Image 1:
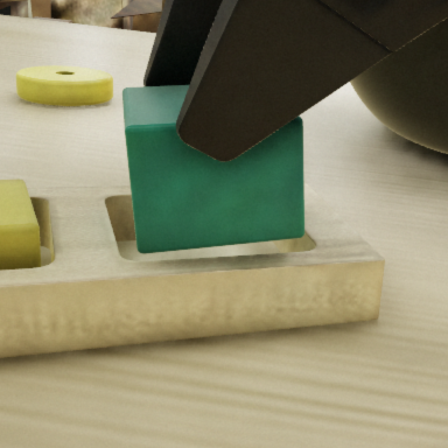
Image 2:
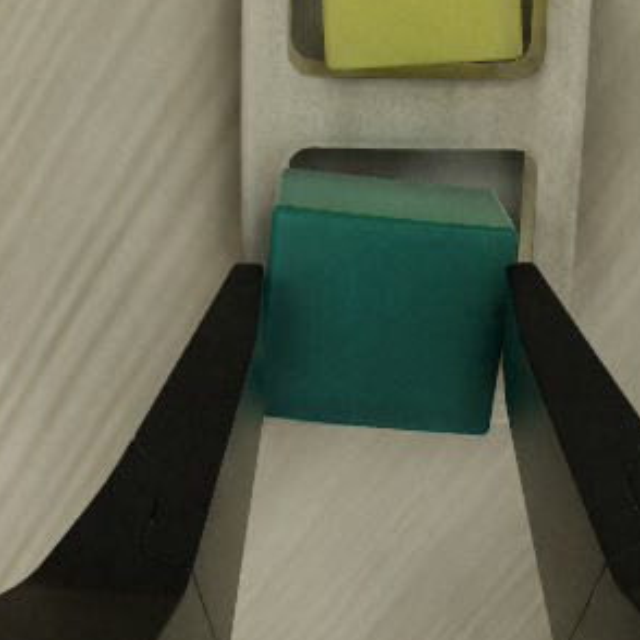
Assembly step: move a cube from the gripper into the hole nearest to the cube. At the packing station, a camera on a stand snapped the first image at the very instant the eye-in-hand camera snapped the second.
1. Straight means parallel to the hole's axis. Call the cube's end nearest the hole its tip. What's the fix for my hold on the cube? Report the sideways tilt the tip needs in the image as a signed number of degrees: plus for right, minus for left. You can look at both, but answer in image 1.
-5°
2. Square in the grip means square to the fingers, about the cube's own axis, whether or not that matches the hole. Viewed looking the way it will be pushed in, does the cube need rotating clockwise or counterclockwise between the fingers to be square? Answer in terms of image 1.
counterclockwise
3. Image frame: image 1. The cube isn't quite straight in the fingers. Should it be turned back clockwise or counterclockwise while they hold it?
It should be turned back counterclockwise, 6 degrees.
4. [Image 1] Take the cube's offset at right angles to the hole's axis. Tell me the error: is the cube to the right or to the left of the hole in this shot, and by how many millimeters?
To the right, 1.6 millimeters
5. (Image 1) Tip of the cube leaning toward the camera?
No
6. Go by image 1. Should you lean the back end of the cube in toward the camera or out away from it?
away
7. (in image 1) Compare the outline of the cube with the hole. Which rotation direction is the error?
Clockwise
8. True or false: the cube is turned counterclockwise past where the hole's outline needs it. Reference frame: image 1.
False
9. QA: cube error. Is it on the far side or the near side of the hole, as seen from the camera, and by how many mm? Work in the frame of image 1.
Near side, 5.0 mm
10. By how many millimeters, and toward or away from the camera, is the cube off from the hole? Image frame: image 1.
5.0 mm toward the camera.
